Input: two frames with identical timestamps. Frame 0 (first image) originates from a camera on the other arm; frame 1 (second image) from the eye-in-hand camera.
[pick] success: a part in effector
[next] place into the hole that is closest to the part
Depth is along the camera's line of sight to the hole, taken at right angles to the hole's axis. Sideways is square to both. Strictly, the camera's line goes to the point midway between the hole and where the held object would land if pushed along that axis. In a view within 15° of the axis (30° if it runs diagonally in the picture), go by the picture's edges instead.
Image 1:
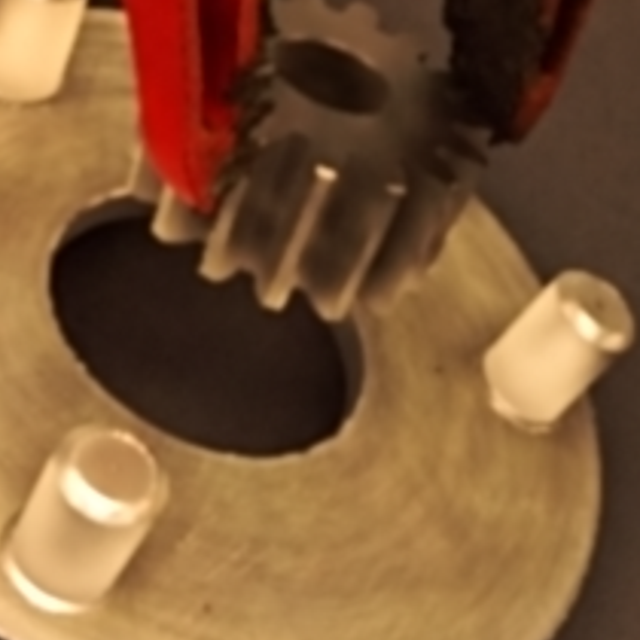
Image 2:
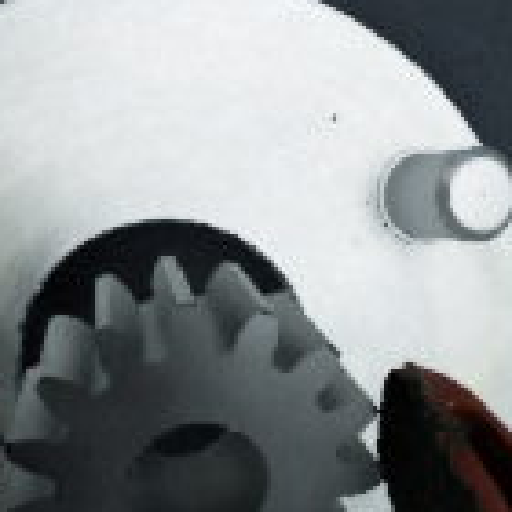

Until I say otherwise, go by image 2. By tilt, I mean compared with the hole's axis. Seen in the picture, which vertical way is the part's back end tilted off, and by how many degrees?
Down, 7°
